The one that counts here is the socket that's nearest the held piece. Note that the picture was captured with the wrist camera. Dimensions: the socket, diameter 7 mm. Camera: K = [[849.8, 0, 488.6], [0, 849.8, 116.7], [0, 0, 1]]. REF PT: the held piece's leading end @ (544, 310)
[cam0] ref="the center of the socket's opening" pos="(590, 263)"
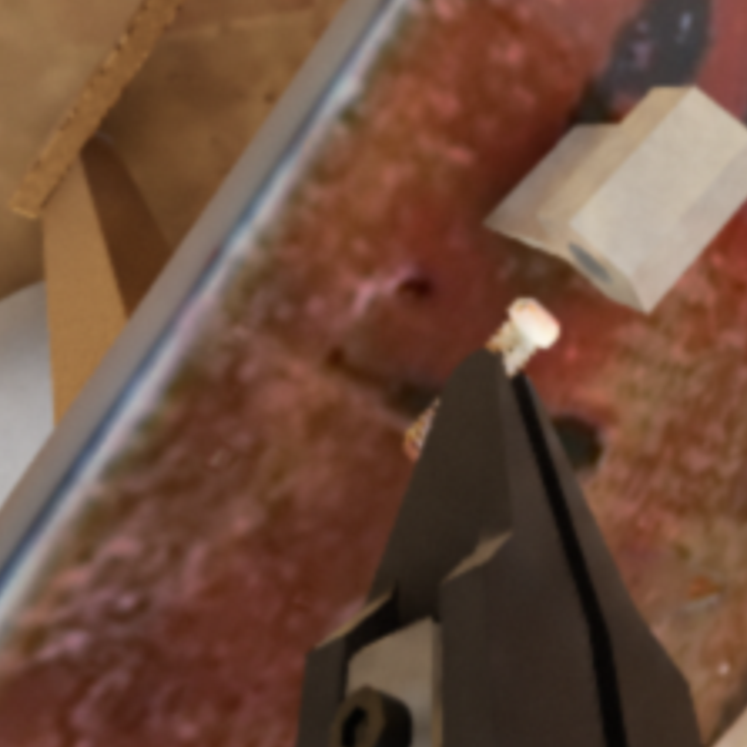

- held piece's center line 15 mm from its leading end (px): (461, 402)
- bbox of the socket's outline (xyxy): [567, 242, 613, 284]
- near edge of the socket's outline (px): (594, 258)
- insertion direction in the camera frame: [0.68, -0.68, 0.26]
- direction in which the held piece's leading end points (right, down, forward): [0.67, -0.75, -0.01]
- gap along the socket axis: 7 mm
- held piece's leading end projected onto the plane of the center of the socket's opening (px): (585, 265)
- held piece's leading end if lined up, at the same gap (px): (548, 309)
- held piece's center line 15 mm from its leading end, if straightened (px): (458, 406)
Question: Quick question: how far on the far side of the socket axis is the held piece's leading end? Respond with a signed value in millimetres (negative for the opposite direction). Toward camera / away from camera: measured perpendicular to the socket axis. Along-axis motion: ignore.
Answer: 3
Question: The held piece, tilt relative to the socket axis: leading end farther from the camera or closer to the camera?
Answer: closer
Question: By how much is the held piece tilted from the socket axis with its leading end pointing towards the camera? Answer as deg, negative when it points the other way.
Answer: 16
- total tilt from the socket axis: 16°
